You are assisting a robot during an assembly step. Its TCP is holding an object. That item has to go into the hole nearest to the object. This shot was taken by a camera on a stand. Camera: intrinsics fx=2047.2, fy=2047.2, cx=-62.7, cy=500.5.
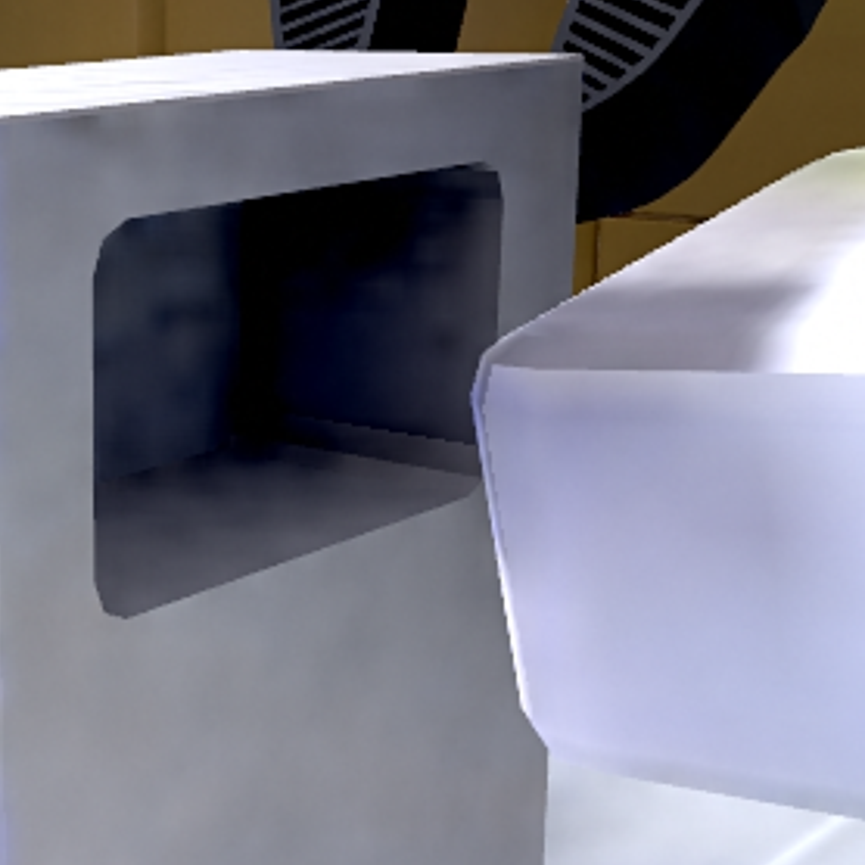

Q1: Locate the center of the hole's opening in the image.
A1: (317, 373)

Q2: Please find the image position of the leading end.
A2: (663, 431)

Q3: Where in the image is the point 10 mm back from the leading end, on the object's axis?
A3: (786, 435)

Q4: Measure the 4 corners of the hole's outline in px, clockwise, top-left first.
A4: (90, 224), (505, 157), (491, 488), (94, 630)

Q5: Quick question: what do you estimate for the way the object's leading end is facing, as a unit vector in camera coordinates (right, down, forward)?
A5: [-0.66, -0.06, 0.75]

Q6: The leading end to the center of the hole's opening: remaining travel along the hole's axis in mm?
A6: 33.4 mm

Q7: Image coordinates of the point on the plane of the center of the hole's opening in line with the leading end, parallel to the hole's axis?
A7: (317, 378)

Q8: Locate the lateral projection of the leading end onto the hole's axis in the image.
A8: (664, 425)

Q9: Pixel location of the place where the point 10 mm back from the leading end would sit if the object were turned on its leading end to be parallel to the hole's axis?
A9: (787, 449)

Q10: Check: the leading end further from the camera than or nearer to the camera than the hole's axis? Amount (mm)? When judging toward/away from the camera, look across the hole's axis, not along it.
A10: further, 0.1 mm

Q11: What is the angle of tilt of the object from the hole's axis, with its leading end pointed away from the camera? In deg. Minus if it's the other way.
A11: 3

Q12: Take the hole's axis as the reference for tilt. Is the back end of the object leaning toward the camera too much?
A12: Yes

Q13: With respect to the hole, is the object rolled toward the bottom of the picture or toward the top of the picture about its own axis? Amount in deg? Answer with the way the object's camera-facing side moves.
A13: down, 10°

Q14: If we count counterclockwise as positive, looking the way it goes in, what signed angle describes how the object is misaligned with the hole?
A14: 10°

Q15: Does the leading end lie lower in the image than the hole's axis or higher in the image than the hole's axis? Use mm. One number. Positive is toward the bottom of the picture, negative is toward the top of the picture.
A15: 0.4

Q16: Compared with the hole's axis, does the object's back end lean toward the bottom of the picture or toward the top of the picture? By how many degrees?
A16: up, 6°

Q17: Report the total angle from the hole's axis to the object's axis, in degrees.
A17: 7°

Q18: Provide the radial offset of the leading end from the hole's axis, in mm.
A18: 0.4 mm
